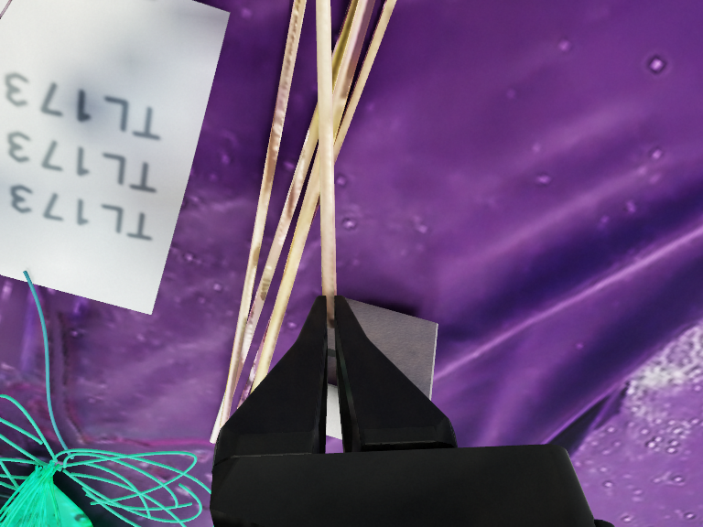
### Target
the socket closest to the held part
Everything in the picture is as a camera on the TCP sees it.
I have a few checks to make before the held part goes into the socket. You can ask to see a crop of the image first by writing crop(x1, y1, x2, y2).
crop(280, 220, 430, 370)
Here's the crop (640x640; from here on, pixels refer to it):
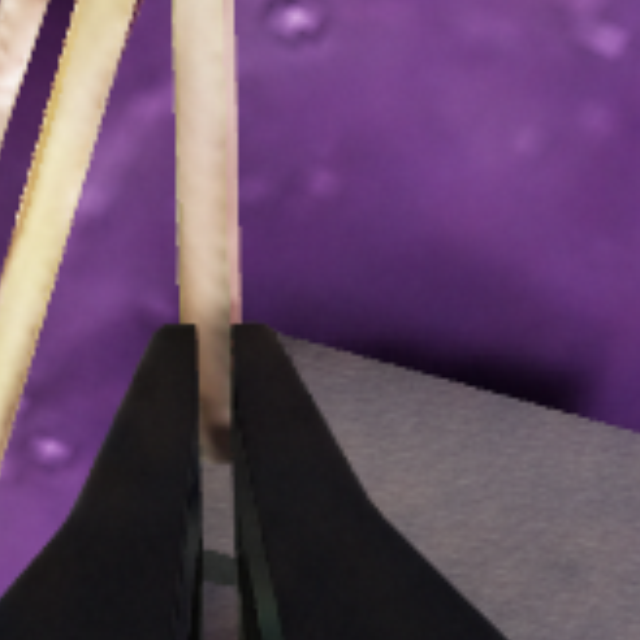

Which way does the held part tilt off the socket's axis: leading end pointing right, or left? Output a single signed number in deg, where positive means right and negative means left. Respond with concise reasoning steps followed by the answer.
Leading end at [212, 452]
30 mm back along its center line: [206, 149]
If it were straight, that would be at [280, 136]
The difference has a component of 68.9 px left
At about 13.3 px/mm, that's 68.9 / 13.3 = 5.2 mm
Its tail end leans asin(5.2 / 30) = 10° that way, so its leading end points right
Answer: +10

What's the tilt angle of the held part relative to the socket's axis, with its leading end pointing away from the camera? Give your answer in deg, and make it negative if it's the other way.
+7

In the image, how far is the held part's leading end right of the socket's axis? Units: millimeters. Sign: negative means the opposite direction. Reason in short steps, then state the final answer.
Leading end at [212, 452], socket at [214, 566]
Gap along the axis ≈ 11.6 mm
Pushed straight in, it lands at [189, 561]
Its miss has a component of 25.8 px left
Scale that way ≈ 11.8 px/mm
Offset = 25.8 / 11.8 = 2.2 mm
Answer: -2.2

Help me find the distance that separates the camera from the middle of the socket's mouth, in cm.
19.3 cm

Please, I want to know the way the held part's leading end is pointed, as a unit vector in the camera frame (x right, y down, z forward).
[-0.01, 0.82, 0.57]

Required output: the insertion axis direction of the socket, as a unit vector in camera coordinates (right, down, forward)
[-0.19, 0.86, 0.48]

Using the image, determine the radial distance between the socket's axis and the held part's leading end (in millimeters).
2.2
